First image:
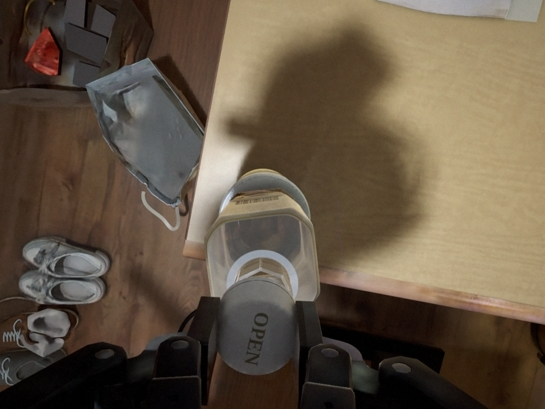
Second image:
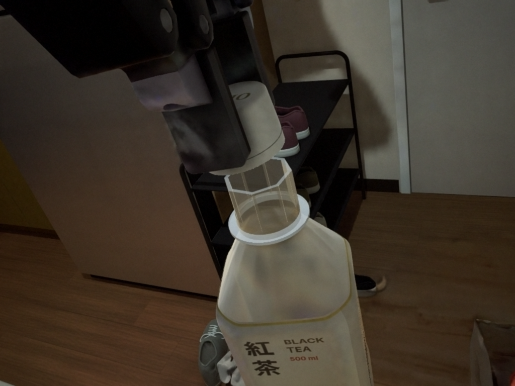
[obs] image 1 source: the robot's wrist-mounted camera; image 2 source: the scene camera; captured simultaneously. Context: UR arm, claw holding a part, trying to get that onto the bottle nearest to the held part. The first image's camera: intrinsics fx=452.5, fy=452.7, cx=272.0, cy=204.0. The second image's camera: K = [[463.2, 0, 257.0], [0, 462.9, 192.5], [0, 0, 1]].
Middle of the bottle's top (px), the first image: (261, 298)
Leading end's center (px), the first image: (257, 313)
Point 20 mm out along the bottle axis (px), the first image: (261, 315)
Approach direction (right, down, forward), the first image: [-0.02, -0.11, 0.99]
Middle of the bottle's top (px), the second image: (257, 173)
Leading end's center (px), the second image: (244, 151)
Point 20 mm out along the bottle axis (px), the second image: (244, 126)
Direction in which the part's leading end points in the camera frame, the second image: [0.32, 0.80, 0.51]
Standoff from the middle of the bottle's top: 9.0 mm
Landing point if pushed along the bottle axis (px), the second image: (250, 172)
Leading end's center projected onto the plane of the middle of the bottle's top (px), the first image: (257, 305)
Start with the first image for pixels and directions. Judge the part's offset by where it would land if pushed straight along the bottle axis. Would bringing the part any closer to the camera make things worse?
No
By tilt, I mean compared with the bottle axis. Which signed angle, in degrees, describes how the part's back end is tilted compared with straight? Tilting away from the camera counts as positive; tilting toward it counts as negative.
+6°
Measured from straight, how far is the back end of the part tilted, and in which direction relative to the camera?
6°, away from the camera
